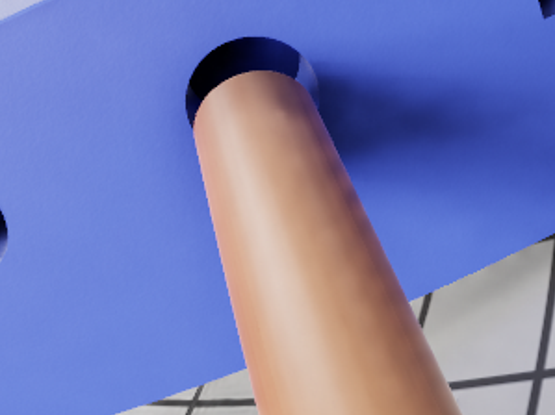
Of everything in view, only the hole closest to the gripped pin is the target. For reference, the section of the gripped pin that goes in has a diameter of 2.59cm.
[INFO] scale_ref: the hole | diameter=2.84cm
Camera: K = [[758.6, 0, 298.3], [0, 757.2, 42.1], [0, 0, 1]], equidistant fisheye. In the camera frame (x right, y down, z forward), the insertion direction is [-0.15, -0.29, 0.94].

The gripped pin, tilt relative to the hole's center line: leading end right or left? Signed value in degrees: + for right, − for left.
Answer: -2

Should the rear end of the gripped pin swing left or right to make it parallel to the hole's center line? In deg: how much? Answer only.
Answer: 2° left

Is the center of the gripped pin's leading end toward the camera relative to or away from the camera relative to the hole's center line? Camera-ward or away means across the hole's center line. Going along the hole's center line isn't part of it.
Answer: away

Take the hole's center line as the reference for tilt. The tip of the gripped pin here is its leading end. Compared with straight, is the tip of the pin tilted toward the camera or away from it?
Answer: The tip is tilted 12° toward the camera.

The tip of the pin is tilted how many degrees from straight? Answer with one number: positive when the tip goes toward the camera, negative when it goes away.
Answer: +12°
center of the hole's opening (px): (253, 101)
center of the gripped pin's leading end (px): (254, 121)
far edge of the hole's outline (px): (268, 159)
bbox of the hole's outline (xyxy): [185, 36, 319, 161]
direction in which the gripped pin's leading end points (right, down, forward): [-0.23, -0.46, 0.86]
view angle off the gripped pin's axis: 35°
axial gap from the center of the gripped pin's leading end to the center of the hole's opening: 2 mm
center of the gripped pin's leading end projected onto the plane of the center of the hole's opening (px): (253, 117)
